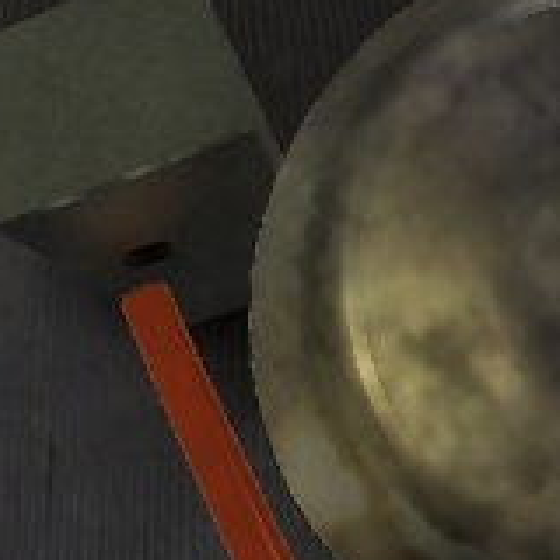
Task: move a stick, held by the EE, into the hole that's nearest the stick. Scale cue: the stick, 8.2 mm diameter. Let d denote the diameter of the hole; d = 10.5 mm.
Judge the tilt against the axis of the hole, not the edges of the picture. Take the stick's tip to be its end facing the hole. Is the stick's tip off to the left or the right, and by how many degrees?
The left, 7°
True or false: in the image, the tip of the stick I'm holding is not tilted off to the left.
False
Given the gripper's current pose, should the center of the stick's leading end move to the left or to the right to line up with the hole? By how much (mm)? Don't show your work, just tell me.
2.5 mm right
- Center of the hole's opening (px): x=148, y=254
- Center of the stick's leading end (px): x=143, y=294
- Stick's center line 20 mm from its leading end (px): x=191, y=403
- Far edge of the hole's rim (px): x=150, y=264
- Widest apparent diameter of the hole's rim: 63 px
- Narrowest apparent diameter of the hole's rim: 20 px
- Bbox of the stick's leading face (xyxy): [120, 281, 166, 306]
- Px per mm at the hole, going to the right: 6.0
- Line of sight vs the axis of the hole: 71°
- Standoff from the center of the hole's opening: 6.4 mm
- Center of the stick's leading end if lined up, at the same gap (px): x=158, y=289
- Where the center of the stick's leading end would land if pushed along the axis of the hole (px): x=134, y=259
